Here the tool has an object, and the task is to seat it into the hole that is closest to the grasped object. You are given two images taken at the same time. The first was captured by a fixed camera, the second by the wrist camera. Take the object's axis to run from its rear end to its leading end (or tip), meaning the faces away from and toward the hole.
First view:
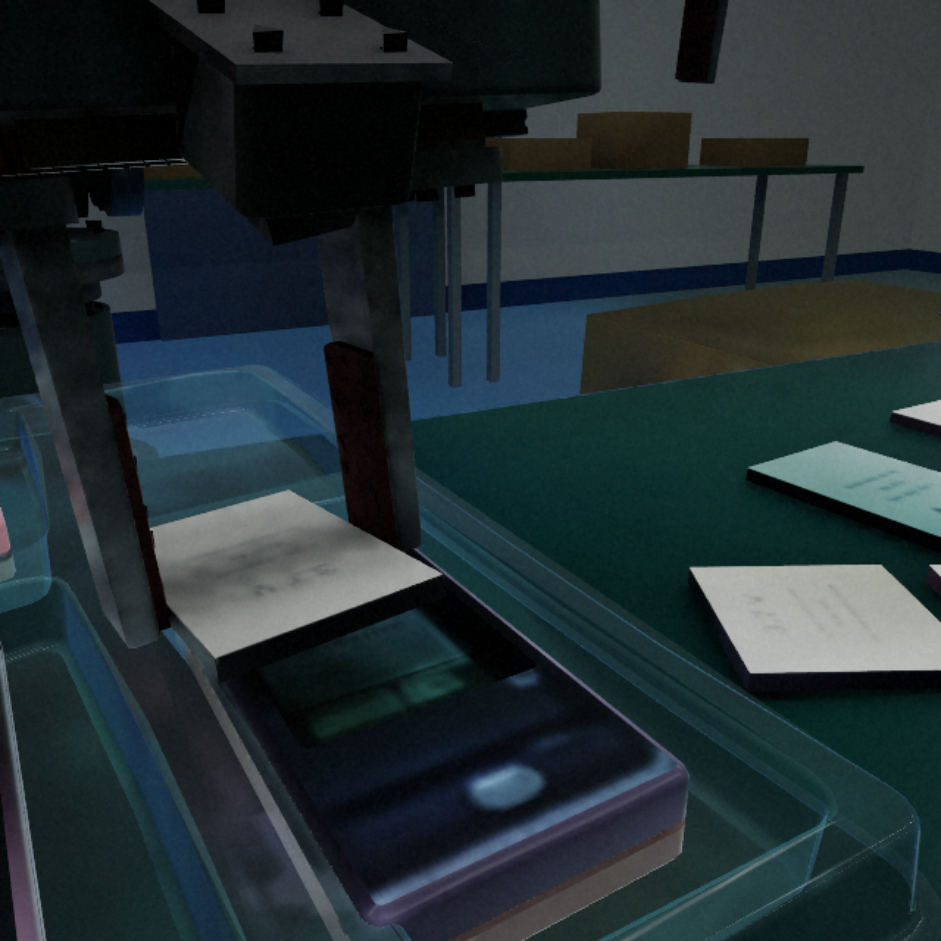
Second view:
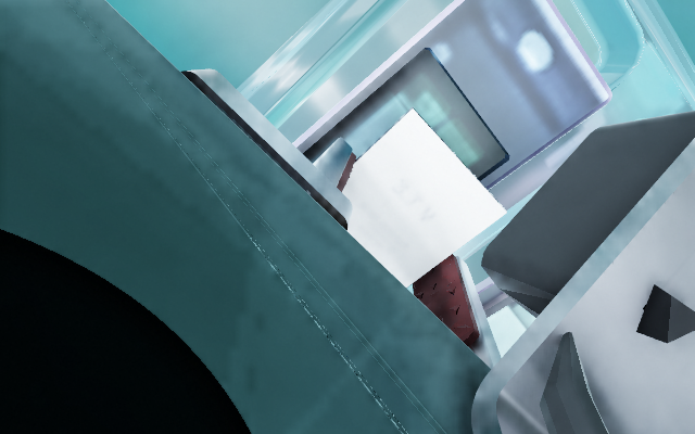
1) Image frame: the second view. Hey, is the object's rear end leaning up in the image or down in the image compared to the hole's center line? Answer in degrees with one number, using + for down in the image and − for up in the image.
5.1
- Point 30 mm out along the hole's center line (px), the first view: (337, 468)
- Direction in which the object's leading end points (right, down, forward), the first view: [0.09, 0.95, 0.31]
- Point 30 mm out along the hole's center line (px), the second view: (382, 195)
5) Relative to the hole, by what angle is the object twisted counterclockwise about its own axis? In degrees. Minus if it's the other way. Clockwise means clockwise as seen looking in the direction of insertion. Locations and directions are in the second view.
4.3
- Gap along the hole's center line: 6.0 mm
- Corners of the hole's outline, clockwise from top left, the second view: (261, 187), (428, 43), (513, 158), (344, 281)
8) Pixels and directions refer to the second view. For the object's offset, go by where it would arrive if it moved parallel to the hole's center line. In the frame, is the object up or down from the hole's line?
It's down from the line in the frame.
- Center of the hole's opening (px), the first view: (345, 613)
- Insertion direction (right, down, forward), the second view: [0.08, -0.29, 0.95]
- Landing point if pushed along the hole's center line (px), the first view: (266, 603)
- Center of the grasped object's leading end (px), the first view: (263, 576)
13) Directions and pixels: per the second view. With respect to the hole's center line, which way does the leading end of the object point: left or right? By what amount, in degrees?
Right, 2.1 degrees
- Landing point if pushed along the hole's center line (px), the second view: (377, 222)
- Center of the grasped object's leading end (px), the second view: (376, 228)
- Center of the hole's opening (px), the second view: (382, 173)
